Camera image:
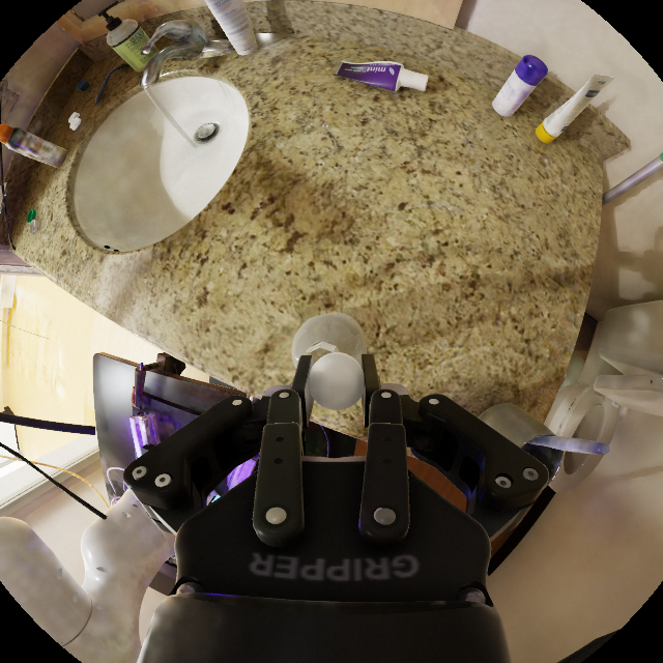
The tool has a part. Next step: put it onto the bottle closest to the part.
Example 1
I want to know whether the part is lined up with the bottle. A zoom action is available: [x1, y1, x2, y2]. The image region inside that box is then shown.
[290, 310, 410, 430]
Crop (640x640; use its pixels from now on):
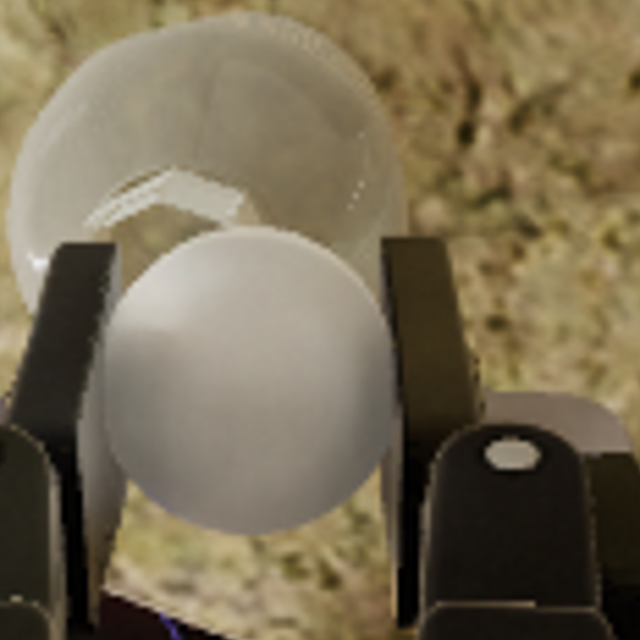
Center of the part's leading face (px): (251, 364)
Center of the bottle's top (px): (165, 293)
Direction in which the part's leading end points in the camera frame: [0.05, 0.04, 1.00]
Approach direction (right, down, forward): [0.07, -0.08, 0.99]
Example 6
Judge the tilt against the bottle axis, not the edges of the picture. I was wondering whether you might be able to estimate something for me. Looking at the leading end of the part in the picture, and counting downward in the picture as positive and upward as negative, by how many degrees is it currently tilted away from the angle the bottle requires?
+7°
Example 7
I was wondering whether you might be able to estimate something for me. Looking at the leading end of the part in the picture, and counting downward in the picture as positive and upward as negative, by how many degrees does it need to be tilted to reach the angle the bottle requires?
-7°
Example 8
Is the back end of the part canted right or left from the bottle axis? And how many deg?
Right, 2°
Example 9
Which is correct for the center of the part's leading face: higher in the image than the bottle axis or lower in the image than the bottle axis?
Lower
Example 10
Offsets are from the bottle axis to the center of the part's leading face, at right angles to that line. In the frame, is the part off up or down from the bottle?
down
